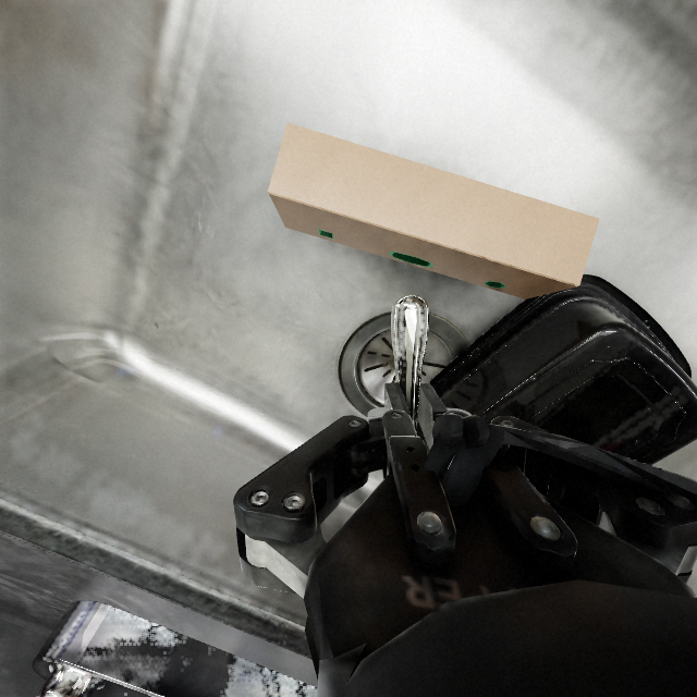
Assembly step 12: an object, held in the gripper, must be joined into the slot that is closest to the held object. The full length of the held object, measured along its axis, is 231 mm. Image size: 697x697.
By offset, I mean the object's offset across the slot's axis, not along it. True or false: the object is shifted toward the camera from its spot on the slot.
True
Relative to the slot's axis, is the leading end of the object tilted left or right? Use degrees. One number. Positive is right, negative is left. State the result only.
-15
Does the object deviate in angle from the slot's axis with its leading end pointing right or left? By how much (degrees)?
Left, 15°
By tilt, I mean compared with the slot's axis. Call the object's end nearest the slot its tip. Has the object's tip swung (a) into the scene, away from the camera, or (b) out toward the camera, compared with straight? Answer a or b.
b
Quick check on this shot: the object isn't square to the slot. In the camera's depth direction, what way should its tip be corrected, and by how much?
Away from the camera, 8°
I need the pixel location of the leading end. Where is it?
(410, 293)
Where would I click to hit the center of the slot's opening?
(411, 259)
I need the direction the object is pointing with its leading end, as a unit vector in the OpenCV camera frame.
[0.01, -0.99, -0.11]
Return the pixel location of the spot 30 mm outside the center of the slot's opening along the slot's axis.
(396, 310)
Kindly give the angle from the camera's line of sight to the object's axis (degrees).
86°
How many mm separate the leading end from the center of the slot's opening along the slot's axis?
20.0 mm
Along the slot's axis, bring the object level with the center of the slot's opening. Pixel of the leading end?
(420, 259)
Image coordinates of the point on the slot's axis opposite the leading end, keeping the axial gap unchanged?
(401, 293)
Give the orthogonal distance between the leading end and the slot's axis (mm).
6.9 mm
